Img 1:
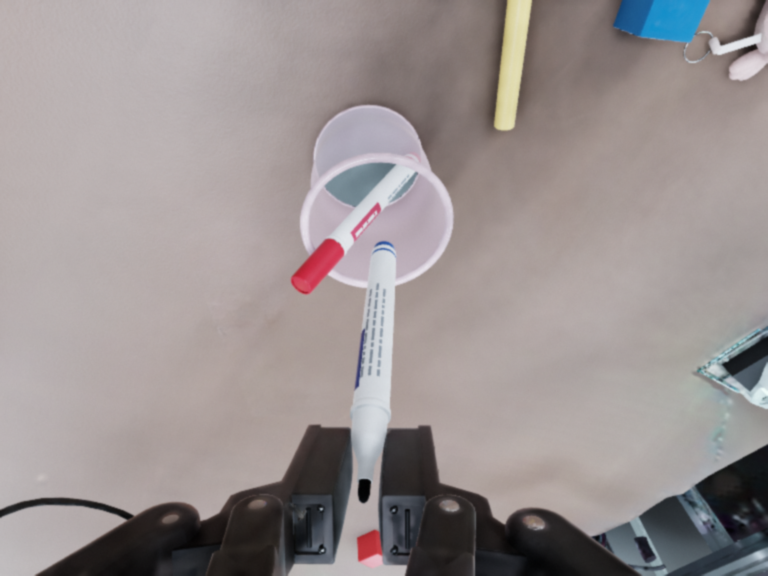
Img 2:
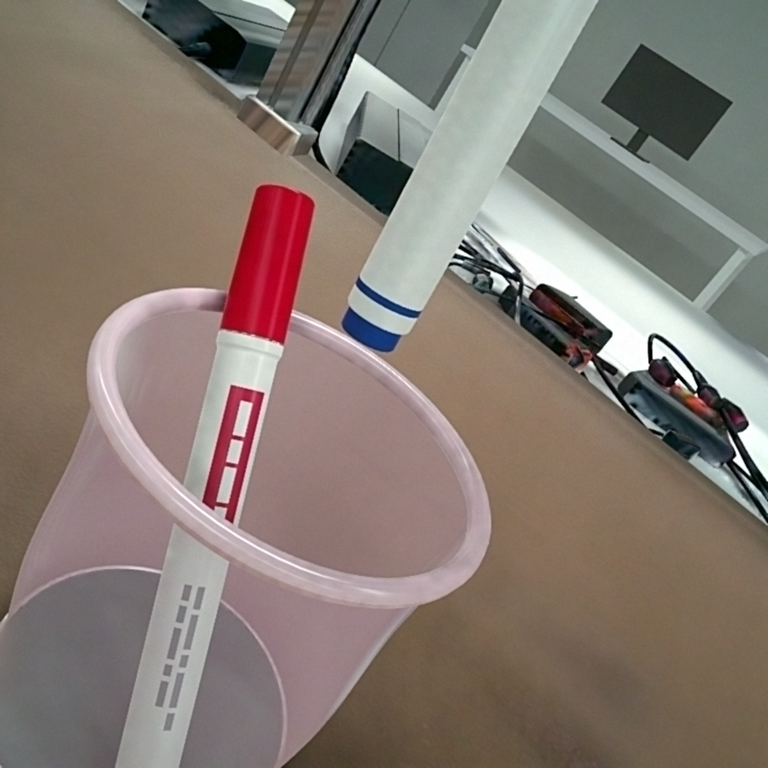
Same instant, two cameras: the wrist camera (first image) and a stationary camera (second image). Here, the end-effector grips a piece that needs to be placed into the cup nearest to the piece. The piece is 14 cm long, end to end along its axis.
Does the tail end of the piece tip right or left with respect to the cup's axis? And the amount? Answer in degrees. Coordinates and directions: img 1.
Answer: left, 8°
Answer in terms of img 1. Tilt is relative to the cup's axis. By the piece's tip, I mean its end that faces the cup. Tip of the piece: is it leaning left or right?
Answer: Right.
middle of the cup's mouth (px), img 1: (378, 229)
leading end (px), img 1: (384, 249)
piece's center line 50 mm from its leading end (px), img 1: (379, 310)
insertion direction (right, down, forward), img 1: [-0.10, -0.61, 0.78]
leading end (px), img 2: (366, 337)
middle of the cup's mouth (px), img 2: (313, 416)
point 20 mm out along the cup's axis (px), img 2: (360, 340)
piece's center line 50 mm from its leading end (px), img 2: (501, 90)
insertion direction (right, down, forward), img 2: [-0.50, 0.75, 0.43]
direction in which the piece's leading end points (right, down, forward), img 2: [-0.47, 0.83, 0.31]
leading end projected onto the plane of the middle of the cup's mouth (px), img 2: (313, 420)
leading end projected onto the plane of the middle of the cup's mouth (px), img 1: (380, 228)
